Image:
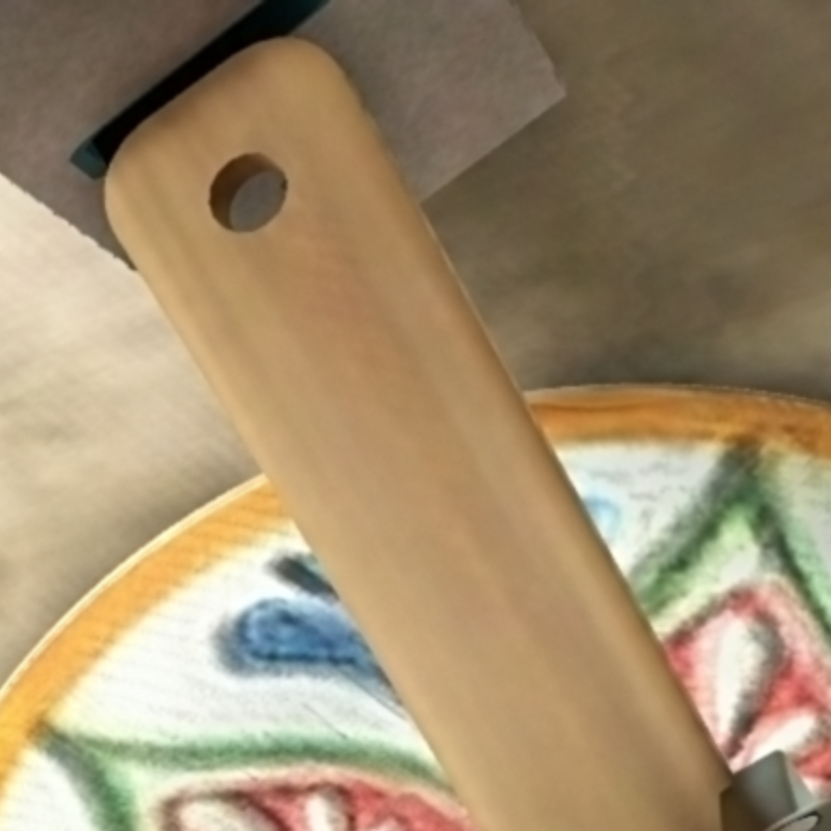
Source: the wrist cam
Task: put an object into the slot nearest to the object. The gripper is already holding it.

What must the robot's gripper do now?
Tilt the object's tail end 6° closer to the camera, pivoting on its leading end. Shift the object 2 mm right. Then push it straight in.
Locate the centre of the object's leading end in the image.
[198, 97]
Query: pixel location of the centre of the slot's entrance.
[204, 73]
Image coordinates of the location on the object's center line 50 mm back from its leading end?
[416, 481]
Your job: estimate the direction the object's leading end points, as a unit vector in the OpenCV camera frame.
[-0.47, -0.85, 0.23]
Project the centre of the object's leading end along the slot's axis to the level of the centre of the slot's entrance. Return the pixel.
[189, 83]
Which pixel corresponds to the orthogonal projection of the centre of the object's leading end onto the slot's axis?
[213, 88]
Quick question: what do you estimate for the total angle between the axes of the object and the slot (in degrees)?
7°
